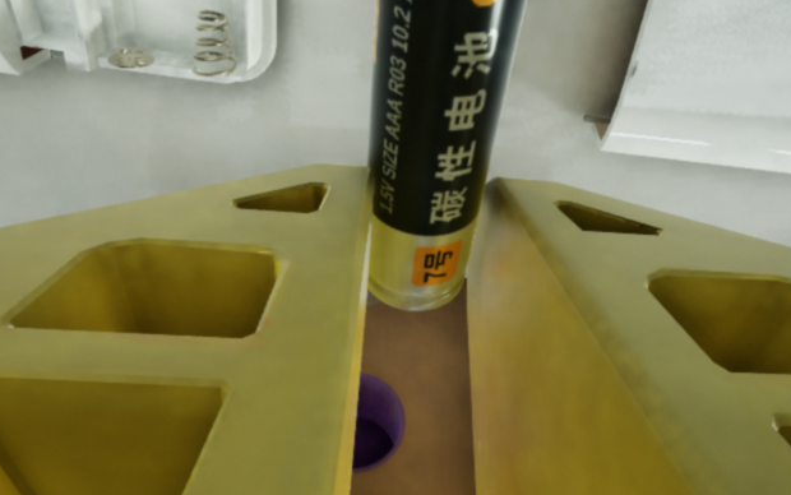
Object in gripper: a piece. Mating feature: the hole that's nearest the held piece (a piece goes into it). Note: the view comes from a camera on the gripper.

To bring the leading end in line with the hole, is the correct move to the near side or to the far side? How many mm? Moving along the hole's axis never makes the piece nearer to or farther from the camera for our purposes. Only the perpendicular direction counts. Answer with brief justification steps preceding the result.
Leading end at [411, 281], hole at [353, 420]
Gap along the axis ≈ 25.8 mm
Pushed straight in, it lands at [399, 386]
Its miss has a component of 36.7 px to the far side
Scale that way ≈ 7.25 px/mm
Offset = 36.7 / 7.25 = 5.1 mm
So: 5.1 mm to the near side

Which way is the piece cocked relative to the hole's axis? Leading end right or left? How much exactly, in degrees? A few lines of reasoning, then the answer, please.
Leading end at [411, 281]
20 mm back along its center line: [434, 113]
If it were straight, that would be at [428, 138]
The difference has a component of 6.6 px right
At about 12.96 px/mm, that's 6.6 / 12.96 = 0.5 mm
Its tail end leans asin(0.5 / 20) = 1° that way, so its leading end points left
So: 1 deg left

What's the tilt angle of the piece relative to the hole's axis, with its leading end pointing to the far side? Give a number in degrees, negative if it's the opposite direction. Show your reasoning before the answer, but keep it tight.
Leading end at [411, 281]
20 mm back along its center line: [434, 113]
If it were straight, that would be at [428, 138]
The difference has a component of 28.1 px to the far side
At about 9.1 px/mm, that's 28.1 / 9.1 = 3.1 mm
Its tail end leans asin(3.1 / 20) = 9° that way, so its leading end points to the near side
So: -9

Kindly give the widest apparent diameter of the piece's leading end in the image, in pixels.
99

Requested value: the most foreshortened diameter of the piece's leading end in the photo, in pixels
73

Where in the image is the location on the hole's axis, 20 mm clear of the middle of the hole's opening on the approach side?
[351, 350]

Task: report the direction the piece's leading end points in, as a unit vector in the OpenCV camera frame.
[-0.07, 0.70, 0.72]

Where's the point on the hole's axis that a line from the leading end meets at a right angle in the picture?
[351, 323]
